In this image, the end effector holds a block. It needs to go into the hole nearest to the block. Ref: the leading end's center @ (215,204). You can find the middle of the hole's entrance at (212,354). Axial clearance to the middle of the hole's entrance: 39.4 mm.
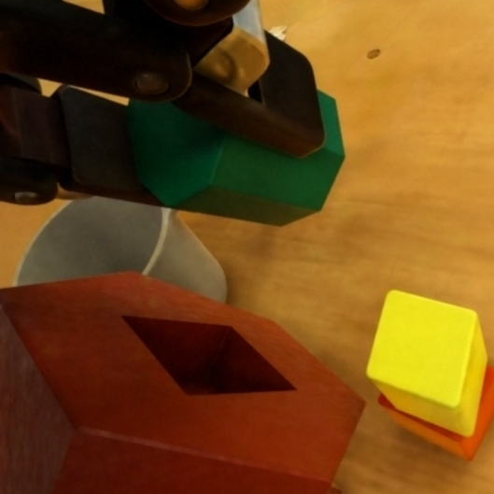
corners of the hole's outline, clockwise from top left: (120,315), (230,325), (298,390), (187,395)
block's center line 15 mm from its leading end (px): (234,151)
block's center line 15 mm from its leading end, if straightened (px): (236,151)
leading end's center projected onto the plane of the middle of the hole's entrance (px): (165,329)
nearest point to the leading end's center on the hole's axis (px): (266,232)
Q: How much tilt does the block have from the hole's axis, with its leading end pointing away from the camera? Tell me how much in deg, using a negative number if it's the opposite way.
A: 7
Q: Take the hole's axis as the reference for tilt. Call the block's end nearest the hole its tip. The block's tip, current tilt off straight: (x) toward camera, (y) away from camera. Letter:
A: y
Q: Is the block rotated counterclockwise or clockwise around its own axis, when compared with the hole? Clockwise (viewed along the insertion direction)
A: counterclockwise
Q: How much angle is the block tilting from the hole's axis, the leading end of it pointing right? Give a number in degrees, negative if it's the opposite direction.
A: 1
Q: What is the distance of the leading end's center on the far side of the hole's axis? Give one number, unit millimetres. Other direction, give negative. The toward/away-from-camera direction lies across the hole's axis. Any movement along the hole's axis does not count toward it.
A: 4
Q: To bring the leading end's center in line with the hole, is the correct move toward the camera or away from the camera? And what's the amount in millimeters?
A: toward, 4 mm
